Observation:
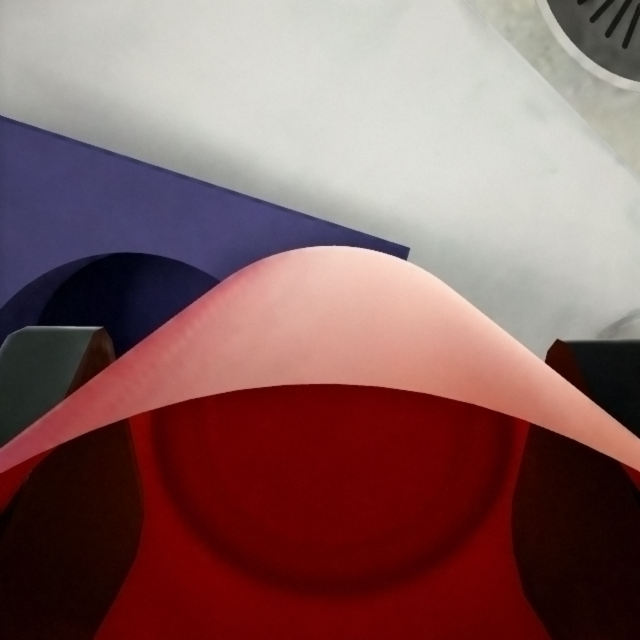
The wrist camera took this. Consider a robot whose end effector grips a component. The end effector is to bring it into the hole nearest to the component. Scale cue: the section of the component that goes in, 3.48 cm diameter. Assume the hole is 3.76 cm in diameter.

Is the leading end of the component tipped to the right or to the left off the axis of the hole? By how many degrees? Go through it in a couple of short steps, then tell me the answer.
Leading end at [331, 424]
30 mm back along its center line: [329, 584]
If it were straight, that would be at [435, 548]
The difference has a component of 103.0 px to the left
At about 16.98 px/mm, that's 103.0 / 16.98 = 6.1 mm
Its rear end leans asin(6.1 / 30) = 12° that way, so its leading end points to the right
Final answer: Right, 12°
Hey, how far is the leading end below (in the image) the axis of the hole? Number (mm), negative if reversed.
-2.4
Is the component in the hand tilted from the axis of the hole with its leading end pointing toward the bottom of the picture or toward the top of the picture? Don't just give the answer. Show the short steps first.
Leading end at [331, 424]
30 mm back along its center line: [329, 584]
If it were straight, that would be at [435, 548]
The difference has a component of 33.4 px toward the bottom of the picture
At about 16.81 px/mm, that's 33.4 / 16.81 = 2.0 mm
Its rear end leans asin(2.0 / 30) = 4° that way, so its leading end points toward the top of the picture
Final answer: Up
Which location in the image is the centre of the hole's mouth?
[130, 410]
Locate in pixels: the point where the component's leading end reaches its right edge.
[511, 427]
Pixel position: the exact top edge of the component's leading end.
[332, 245]
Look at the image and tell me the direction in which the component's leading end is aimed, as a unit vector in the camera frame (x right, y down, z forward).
[0.02, -0.17, 0.99]
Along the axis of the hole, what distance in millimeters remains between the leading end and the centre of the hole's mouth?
Hard to tell from nearly end-on: probably 12 to 23 mm. A side view would settle it.
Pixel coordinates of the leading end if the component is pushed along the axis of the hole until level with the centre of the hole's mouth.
[299, 385]
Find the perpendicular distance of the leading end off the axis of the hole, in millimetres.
20.5 mm
